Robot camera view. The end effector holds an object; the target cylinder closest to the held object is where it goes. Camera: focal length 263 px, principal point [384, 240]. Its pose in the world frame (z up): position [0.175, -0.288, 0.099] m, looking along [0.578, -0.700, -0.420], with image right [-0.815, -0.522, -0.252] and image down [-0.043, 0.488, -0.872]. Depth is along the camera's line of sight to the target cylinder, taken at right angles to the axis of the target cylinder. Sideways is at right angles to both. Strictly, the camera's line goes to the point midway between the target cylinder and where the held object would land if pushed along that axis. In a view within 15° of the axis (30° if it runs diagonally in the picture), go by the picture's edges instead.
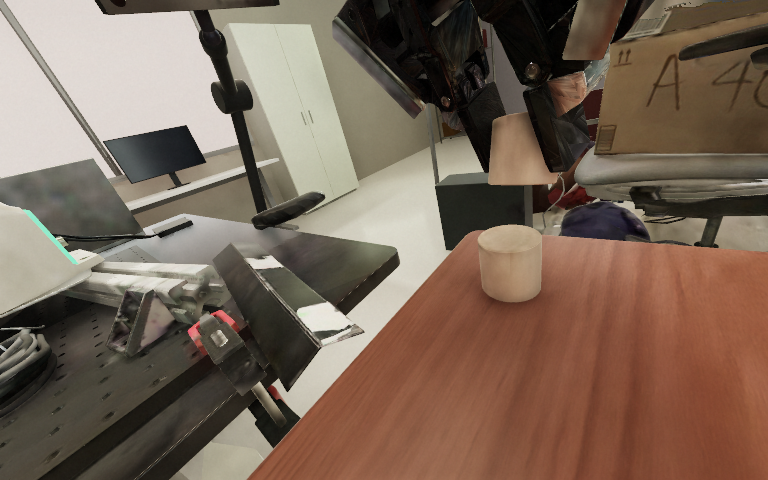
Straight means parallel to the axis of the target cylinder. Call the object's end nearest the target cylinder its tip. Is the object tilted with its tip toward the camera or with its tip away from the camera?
It's tilted 15° with its tip toward the camera.

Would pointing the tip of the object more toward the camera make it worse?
Yes

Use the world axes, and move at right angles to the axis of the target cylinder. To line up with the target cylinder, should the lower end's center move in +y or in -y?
+y

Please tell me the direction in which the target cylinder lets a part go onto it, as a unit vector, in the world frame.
[0.00, 0.00, -1.00]

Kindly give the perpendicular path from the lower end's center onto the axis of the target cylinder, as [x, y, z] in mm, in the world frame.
[4.6, 11.4, 0.0]

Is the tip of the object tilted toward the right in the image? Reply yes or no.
no

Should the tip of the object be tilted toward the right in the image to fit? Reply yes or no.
yes

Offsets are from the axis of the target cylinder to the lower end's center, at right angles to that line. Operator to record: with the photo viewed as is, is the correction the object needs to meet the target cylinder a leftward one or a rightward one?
Leftward

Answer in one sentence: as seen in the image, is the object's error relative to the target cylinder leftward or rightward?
Its error is rightward.

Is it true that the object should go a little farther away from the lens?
No

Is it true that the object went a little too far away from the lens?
Yes
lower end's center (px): [520, 183]
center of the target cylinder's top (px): [508, 237]
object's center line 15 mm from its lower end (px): [523, 150]
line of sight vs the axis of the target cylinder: 61°
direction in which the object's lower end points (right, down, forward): [0.04, 0.97, 0.25]
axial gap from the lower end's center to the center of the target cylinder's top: 23 mm
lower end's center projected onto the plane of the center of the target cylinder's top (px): [522, 226]
